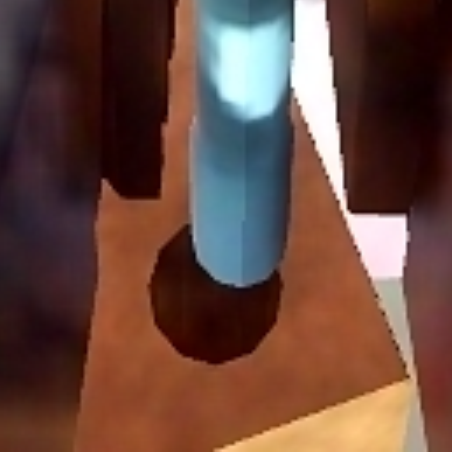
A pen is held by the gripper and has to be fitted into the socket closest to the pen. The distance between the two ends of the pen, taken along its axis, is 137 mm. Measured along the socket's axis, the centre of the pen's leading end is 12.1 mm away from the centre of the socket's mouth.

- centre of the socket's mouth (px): x=215, y=285
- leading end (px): x=240, y=240
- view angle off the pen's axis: 30°
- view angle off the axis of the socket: 31°
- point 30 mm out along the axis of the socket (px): x=221, y=108
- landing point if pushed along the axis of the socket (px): x=236, y=307
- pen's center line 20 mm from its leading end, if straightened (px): x=246, y=114
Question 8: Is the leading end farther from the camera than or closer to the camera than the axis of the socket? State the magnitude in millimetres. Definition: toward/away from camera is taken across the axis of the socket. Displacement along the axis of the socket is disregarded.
2 mm closer
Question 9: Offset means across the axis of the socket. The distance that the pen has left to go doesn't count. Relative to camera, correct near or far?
Far
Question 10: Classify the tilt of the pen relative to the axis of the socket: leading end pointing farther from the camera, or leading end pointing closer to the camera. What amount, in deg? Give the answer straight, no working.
3° farther
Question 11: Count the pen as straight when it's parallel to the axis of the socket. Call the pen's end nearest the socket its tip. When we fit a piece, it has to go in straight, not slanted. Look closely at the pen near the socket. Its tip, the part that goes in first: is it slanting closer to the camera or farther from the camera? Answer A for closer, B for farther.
B
